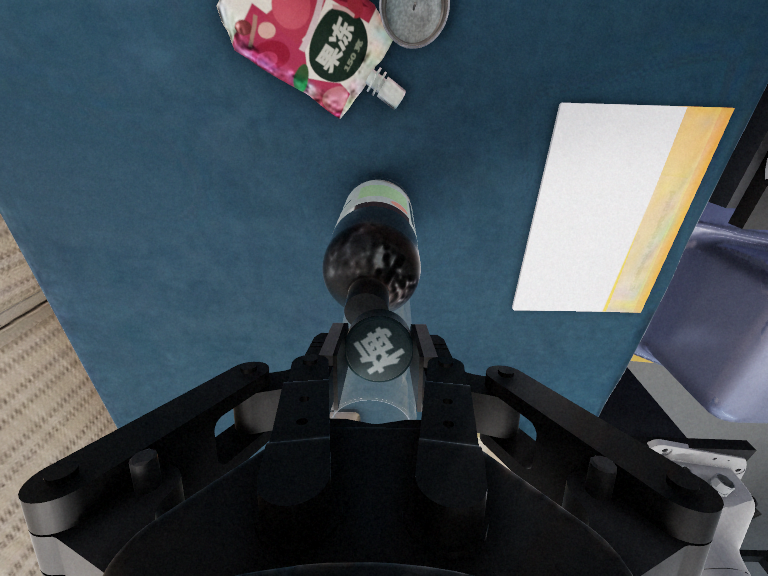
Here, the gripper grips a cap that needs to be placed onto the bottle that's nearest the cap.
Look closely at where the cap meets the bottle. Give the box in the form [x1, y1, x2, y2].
[300, 250, 460, 410]
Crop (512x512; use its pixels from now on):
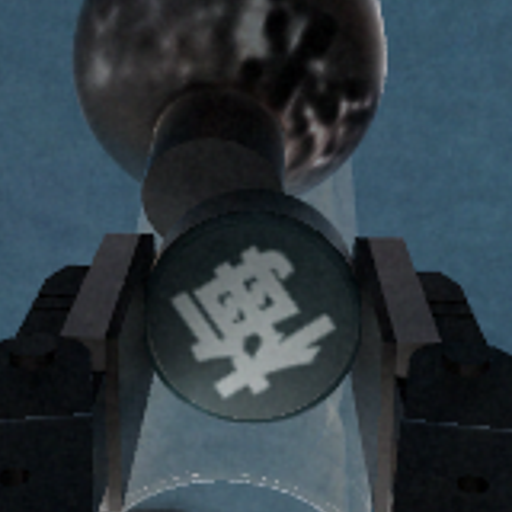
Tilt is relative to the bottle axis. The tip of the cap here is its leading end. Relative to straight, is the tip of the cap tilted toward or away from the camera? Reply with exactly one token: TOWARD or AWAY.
AWAY
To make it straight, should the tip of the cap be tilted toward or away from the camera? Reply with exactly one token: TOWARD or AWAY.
TOWARD
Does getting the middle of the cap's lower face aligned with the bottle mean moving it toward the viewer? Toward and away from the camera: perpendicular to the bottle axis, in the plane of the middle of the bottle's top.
No
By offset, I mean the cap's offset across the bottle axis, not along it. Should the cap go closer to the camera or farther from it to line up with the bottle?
Farther
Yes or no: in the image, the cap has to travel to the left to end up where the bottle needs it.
Yes
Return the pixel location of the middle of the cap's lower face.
[253, 288]
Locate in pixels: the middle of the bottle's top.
[213, 199]
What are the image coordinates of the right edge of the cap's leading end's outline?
[356, 296]
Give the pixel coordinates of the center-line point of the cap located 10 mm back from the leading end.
[252, 311]
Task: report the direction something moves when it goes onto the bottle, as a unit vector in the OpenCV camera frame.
[0.02, -0.50, 0.86]
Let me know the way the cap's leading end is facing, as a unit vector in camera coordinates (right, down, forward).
[0.00, -0.16, 0.99]
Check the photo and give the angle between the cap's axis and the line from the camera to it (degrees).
18
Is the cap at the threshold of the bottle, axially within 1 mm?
No
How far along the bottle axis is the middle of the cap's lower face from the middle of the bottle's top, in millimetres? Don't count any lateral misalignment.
27.5 mm
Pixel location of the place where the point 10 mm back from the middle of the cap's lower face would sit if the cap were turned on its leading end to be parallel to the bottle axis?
[251, 334]
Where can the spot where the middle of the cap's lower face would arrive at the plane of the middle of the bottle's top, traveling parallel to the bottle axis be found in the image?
[258, 183]
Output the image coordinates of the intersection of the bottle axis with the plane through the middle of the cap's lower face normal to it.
[201, 305]
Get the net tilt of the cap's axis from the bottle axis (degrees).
21
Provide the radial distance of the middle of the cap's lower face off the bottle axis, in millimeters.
8.4
